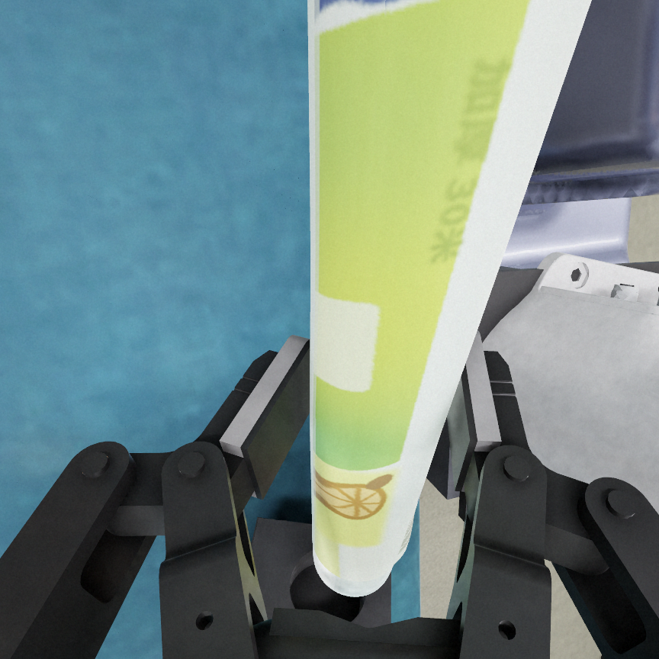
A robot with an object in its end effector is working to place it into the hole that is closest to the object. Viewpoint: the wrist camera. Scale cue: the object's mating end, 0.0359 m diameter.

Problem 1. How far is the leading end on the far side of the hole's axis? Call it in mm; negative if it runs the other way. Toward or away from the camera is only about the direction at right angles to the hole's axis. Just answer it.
6.1
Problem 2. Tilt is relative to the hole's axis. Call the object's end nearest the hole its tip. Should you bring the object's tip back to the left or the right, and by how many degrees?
The left, 4.1°
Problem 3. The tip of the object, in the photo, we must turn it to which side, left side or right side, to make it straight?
left
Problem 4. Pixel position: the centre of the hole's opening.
(328, 585)
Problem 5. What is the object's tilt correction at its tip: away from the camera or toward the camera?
The tip needs 3.4° toward the camera.
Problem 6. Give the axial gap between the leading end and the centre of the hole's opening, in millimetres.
26.7 mm
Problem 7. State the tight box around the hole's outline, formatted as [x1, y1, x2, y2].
[289, 546, 366, 628]
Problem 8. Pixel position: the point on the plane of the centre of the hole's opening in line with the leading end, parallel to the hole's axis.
(345, 577)
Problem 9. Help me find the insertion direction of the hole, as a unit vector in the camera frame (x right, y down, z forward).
[-0.16, 0.72, 0.67]
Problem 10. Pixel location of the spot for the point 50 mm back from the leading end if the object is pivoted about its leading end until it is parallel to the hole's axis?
(373, 497)
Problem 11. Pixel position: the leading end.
(353, 554)
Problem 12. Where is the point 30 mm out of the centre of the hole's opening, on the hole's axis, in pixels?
(336, 559)
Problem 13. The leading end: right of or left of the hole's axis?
right
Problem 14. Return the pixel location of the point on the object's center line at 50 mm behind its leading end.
(361, 501)
